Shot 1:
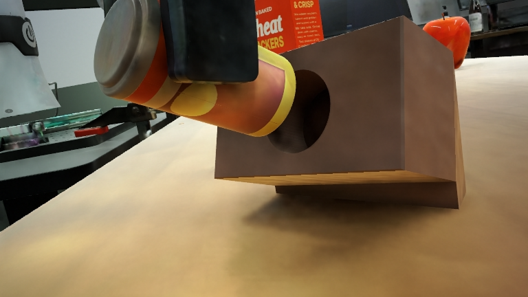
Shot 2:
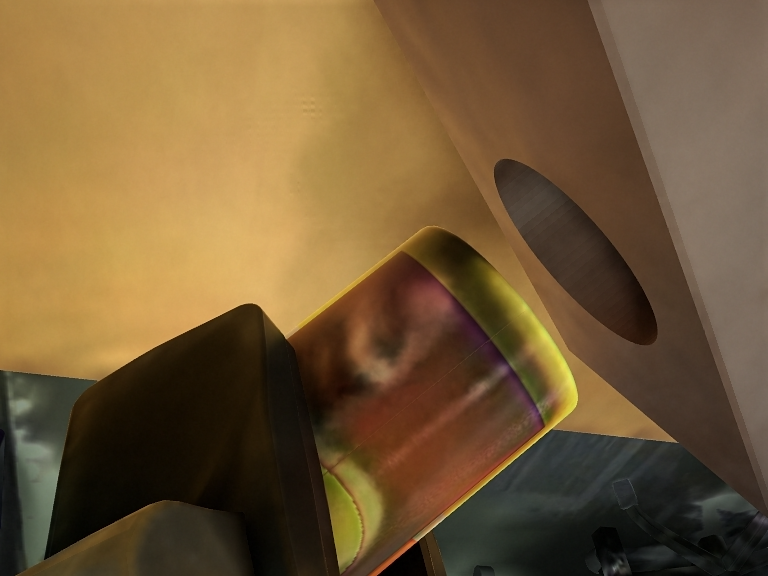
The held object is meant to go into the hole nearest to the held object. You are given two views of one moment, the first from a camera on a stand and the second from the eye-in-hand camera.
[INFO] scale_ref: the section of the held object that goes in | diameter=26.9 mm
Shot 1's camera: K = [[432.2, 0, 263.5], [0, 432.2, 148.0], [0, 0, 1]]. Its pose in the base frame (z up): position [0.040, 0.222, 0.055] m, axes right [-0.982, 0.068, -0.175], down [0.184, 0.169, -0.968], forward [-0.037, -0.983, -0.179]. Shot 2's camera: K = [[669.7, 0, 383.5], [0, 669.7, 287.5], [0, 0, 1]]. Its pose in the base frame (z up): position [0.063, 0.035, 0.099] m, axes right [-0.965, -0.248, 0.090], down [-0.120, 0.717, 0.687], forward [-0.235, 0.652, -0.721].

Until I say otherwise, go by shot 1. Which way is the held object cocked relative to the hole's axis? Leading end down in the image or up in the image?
down
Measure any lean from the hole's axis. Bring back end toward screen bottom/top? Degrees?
Toward screen bottom, 2°
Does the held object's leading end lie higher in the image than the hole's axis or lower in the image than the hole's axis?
higher
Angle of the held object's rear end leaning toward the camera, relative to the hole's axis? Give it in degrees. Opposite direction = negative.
-4
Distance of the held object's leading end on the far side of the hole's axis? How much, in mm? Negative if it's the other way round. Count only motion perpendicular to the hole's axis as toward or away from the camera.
3
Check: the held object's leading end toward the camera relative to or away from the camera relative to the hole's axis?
away
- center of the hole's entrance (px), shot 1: (295, 111)
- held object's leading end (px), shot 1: (266, 96)
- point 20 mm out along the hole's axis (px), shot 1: (251, 98)
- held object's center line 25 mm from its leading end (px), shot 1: (201, 72)
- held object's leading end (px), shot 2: (499, 314)
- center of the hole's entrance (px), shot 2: (569, 253)
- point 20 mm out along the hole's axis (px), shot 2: (441, 356)
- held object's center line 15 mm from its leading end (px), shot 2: (398, 395)
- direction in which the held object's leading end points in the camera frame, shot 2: [0.78, -0.61, 0.11]
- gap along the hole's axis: 12 mm
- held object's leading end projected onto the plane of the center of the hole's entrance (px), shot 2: (578, 251)
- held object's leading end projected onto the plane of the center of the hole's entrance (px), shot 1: (290, 104)
